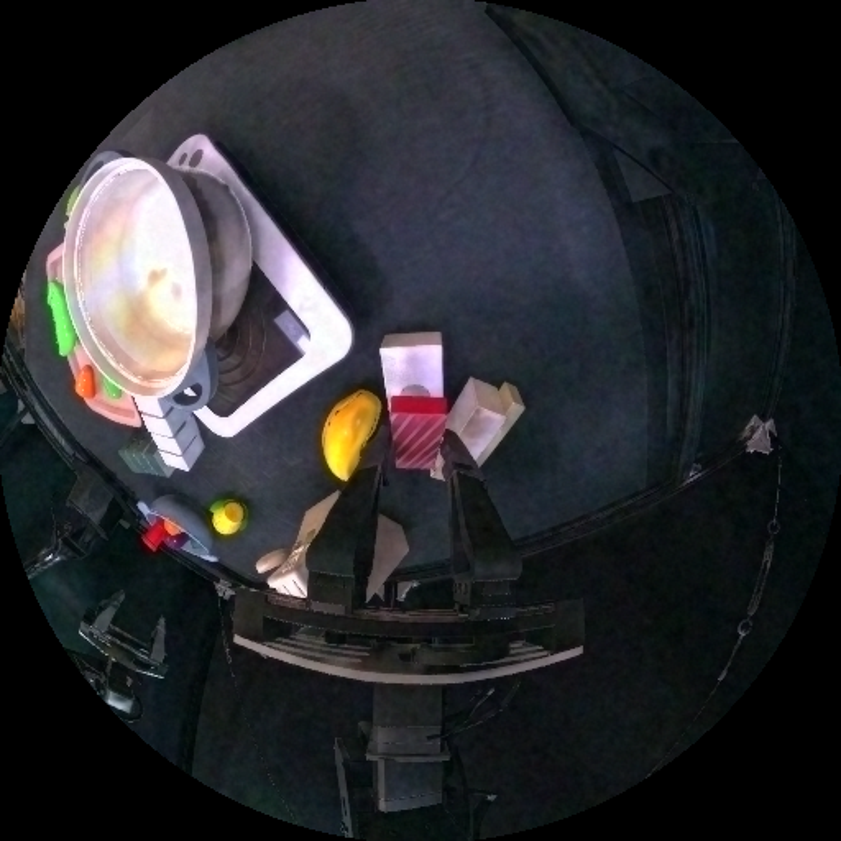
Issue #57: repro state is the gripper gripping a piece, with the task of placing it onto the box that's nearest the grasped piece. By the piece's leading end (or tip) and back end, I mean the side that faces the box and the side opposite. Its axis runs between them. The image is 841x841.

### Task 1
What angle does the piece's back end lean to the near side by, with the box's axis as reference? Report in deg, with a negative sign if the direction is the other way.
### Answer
-23.9
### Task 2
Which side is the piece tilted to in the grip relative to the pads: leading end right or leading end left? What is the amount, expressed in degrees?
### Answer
Right, 0.1°
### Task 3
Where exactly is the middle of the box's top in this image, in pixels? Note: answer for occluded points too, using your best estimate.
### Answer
(415, 398)
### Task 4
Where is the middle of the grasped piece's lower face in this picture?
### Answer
(416, 432)
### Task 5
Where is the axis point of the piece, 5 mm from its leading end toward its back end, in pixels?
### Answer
(416, 440)
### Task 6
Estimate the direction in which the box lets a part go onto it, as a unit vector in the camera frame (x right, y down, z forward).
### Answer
[0.03, -0.63, 0.78]
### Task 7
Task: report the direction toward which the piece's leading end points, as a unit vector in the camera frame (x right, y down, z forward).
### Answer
[0.02, -0.89, 0.46]
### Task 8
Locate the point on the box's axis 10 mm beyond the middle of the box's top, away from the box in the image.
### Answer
(414, 407)
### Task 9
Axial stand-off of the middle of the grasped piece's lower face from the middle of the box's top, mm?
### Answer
28.9 mm
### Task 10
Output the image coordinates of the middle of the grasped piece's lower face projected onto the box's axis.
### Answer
(413, 428)
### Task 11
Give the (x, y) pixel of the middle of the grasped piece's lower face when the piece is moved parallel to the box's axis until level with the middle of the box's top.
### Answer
(418, 401)
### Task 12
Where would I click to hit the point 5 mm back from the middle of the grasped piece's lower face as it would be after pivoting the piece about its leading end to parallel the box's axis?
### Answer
(416, 438)
